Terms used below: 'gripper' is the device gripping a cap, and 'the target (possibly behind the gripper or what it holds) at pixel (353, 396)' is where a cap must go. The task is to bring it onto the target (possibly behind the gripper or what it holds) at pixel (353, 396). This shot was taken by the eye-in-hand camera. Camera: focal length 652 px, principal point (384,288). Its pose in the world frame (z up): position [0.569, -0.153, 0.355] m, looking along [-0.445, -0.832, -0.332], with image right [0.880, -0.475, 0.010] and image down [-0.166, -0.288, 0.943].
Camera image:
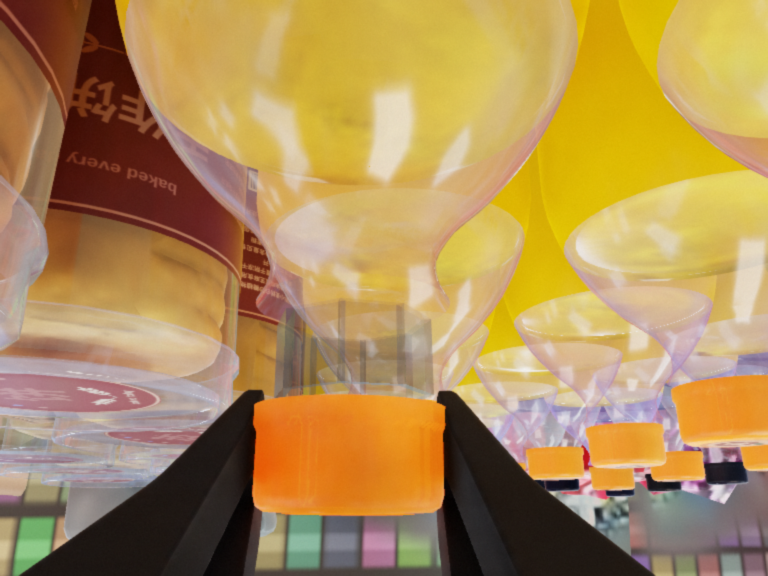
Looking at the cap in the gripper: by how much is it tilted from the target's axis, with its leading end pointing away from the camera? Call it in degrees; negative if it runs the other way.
-1

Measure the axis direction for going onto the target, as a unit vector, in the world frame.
[0.00, 0.00, -1.00]

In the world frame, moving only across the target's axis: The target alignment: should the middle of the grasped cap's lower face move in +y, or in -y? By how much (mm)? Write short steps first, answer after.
Move right ≈ 0.4 mm, along [0.86, -0.52, 0.00]
Move away from the camera ≈ -2.2 mm, along [-0.52, -0.86, 0.00]
y: 0.4 × -0.52 + -2.2 × -0.86 = 1.7 mm
=> +y, 1.7 mm

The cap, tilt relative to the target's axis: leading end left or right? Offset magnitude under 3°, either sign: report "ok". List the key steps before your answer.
Leading end at (350,408)
10 mm back along its center line: (349,471)
If it were straight, that would be at (350,471)
The difference has a component of 1.0 px left
At about 6.23 px/mm, that's 1.0 / 6.23 = 0.2 mm
Its rear end leans asin(0.2 / 10) = 1° that way, so its leading end points right
=> ok

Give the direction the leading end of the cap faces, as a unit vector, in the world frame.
[0.03, 0.01, -1.00]

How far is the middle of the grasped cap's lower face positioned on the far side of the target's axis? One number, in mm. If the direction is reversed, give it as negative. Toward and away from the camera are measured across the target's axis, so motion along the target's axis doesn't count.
2.2

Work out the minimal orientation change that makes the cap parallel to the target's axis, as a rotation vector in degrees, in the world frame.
[-1, 2, 0]
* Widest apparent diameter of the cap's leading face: 192 px
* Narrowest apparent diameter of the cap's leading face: 26 px
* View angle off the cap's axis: 83°
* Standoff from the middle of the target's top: 1.6 mm
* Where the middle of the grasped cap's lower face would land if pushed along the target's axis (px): (350,399)
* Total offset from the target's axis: 2.3 mm
